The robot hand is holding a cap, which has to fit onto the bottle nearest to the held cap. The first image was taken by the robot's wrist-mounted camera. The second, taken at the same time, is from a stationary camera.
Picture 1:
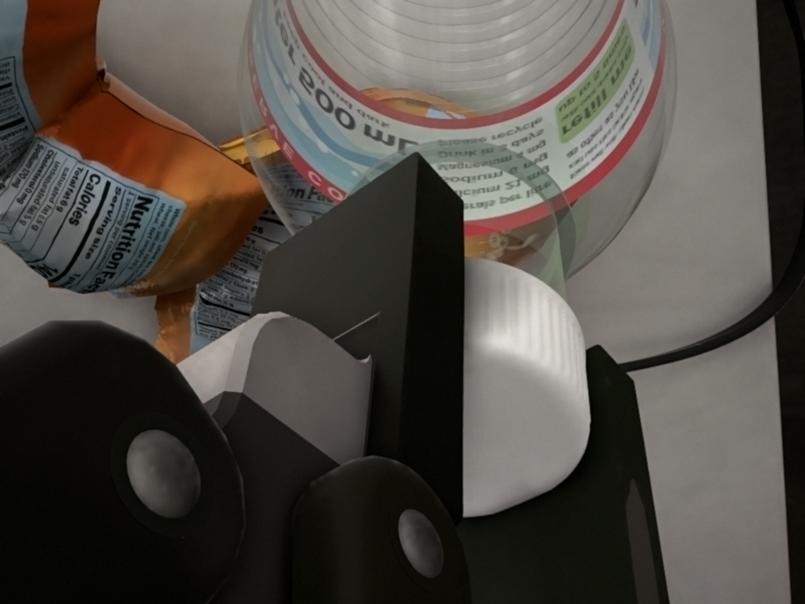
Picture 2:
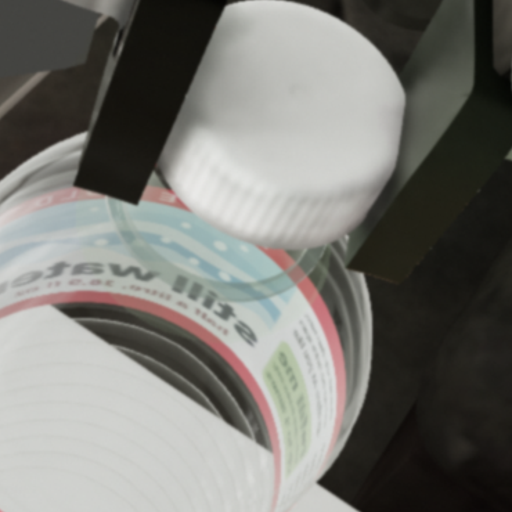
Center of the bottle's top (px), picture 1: [454, 251]
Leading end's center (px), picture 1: [453, 357]
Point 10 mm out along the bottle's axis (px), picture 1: [454, 308]
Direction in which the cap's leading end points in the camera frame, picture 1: [0.05, -0.66, 0.75]
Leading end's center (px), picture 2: [270, 147]
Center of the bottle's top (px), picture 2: [223, 198]
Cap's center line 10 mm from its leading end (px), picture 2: [296, 97]
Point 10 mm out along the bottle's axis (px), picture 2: [244, 152]
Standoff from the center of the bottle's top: 1.5 cm
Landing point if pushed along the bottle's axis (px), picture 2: [237, 214]
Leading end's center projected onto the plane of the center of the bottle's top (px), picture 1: [452, 270]
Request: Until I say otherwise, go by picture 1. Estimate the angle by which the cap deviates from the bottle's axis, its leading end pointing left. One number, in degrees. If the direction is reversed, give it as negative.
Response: -1.1
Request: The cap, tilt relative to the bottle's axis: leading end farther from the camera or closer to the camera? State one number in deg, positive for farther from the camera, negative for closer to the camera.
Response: -1.2
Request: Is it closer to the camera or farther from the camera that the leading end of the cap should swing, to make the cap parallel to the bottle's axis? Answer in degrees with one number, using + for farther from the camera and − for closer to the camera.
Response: 1.2
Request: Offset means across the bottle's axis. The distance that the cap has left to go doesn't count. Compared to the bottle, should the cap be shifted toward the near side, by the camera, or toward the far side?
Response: Toward the near side, 3 mm.
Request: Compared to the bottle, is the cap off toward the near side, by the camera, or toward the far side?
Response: Toward the far side, 3 mm.
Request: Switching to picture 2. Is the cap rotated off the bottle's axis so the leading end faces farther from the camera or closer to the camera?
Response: Farther
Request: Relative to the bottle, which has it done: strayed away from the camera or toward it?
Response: toward
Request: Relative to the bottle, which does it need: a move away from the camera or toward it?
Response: away
